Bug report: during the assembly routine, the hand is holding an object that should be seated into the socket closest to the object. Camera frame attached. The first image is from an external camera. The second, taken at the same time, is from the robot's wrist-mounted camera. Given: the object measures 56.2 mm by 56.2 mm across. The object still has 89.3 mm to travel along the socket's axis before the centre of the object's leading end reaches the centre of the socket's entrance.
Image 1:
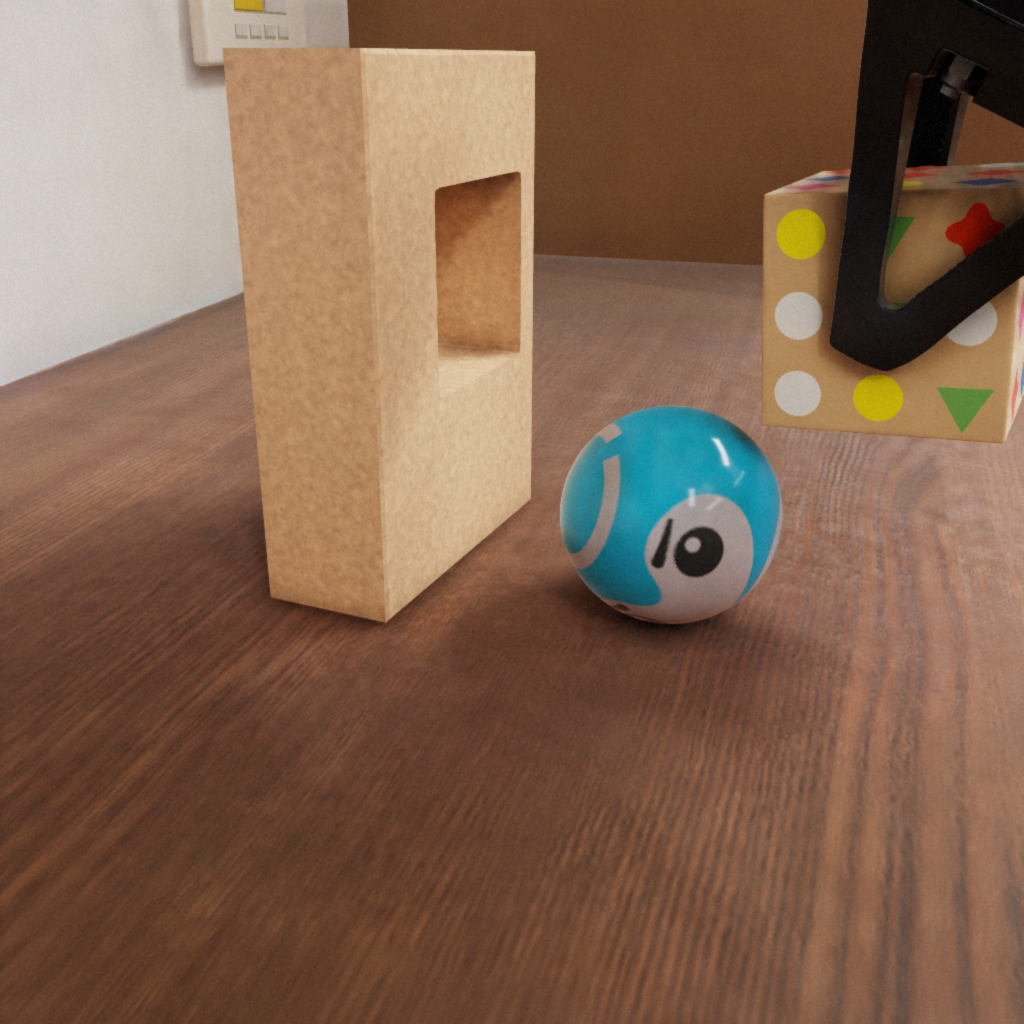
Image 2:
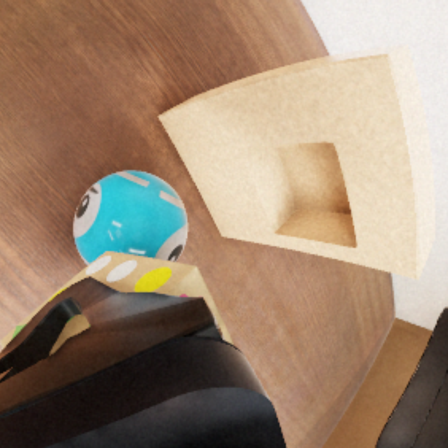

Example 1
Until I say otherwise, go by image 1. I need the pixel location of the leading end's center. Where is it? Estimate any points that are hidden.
(790, 293)

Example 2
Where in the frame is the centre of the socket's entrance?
(481, 280)

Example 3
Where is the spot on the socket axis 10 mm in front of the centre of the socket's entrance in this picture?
(513, 283)

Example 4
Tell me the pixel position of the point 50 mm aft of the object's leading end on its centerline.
(1001, 295)

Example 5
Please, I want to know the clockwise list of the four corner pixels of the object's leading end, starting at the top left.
(759, 194), (819, 170), (815, 372), (758, 427)

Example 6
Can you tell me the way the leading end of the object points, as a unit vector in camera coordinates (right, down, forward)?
[-0.88, -0.10, 0.47]

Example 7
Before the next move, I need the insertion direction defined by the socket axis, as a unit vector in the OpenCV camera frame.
[-0.91, -0.16, 0.38]

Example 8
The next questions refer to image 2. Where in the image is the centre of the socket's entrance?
(299, 195)

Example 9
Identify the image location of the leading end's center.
(178, 315)

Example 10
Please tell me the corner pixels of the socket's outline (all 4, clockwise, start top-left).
(238, 149), (334, 141), (357, 249), (273, 233)

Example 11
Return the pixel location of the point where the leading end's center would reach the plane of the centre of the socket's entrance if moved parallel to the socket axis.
(303, 190)

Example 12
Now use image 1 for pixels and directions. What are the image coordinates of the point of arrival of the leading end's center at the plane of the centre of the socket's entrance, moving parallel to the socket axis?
(476, 267)

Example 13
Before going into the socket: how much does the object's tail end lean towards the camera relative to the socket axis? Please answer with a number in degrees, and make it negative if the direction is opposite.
5

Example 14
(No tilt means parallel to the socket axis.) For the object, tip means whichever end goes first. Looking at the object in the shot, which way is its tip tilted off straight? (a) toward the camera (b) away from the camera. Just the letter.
b

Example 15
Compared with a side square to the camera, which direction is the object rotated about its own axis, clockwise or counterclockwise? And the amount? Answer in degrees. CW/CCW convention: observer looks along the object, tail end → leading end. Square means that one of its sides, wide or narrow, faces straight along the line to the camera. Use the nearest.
Counterclockwise, 11 degrees

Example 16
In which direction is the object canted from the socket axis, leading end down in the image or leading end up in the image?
Down

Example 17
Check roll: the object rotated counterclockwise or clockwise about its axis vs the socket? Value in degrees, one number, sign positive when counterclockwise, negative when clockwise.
1

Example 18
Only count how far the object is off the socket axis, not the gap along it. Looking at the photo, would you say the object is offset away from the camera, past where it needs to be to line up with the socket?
No

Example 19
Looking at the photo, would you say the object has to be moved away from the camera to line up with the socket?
Yes
